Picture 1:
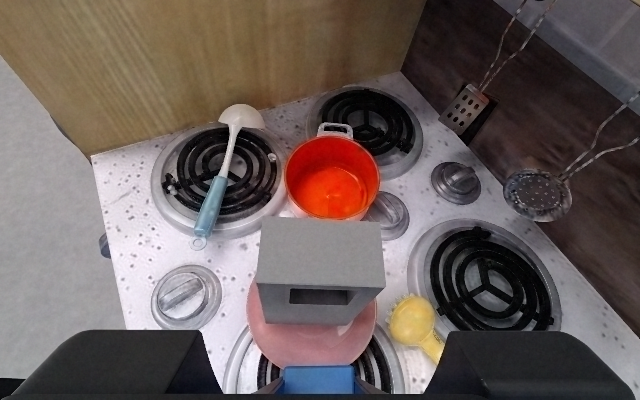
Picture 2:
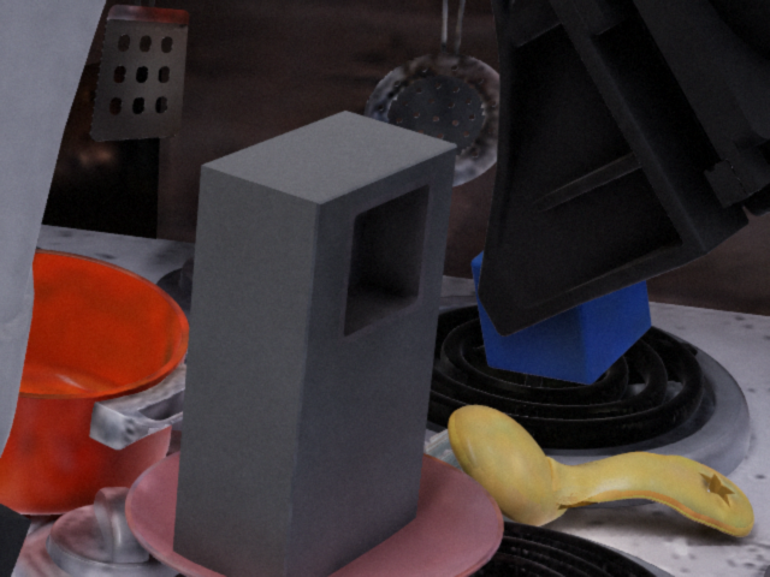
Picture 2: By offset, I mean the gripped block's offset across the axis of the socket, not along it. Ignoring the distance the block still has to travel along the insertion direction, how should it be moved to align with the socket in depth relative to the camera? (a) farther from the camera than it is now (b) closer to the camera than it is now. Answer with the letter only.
a

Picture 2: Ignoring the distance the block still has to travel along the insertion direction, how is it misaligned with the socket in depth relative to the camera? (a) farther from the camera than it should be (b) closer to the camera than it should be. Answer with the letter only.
b

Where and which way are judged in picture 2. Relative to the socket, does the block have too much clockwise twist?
No.

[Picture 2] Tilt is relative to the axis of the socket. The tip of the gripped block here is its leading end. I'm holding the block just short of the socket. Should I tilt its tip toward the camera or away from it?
Toward the camera.

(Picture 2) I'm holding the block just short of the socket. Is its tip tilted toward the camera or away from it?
Away from the camera.

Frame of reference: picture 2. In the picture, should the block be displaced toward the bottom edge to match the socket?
Yes

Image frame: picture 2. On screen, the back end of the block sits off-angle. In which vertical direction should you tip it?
Down

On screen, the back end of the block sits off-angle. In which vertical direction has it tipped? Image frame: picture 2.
Up
